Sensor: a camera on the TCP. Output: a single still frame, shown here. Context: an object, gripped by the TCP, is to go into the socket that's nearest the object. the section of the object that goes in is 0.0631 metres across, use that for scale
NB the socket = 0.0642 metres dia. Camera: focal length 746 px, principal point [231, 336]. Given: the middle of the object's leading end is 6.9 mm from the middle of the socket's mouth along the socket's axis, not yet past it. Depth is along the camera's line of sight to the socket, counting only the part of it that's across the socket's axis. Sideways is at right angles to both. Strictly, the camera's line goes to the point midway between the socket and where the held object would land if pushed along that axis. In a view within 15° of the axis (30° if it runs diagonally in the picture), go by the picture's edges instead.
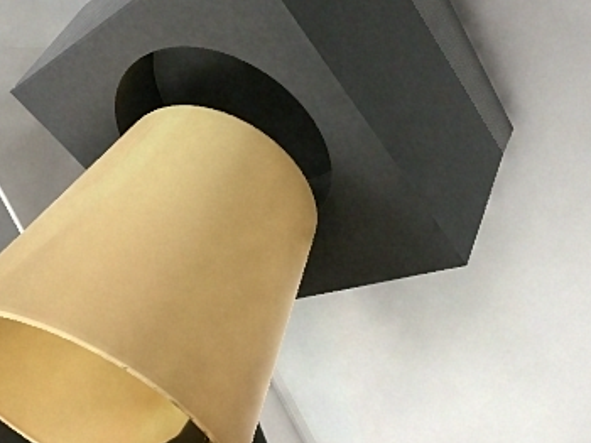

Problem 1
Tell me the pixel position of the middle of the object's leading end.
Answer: [220, 189]
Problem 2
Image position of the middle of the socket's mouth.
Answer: [219, 151]
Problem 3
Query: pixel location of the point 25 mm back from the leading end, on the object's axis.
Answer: [181, 254]
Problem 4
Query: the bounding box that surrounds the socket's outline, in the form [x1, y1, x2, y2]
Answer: [115, 46, 331, 235]
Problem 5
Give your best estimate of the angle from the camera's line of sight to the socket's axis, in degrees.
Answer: 49.1
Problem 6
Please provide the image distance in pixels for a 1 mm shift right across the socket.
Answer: 3.7
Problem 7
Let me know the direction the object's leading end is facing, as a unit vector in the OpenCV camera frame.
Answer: [0.40, -0.77, 0.49]
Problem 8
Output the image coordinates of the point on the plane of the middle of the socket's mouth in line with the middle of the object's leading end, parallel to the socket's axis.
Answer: [230, 172]
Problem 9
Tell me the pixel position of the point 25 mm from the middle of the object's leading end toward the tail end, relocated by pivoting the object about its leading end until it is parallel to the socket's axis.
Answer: [182, 255]
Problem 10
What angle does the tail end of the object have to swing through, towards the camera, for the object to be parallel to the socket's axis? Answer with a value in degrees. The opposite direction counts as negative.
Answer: 0.0
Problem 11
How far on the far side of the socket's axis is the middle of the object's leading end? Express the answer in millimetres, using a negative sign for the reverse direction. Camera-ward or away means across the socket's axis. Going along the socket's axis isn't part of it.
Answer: 5.1
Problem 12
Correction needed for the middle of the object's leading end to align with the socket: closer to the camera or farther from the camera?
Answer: closer
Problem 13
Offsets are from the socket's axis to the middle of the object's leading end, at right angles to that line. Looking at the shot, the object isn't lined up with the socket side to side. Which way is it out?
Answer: Right
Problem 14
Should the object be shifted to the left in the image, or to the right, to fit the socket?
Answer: It should be shifted to the left.
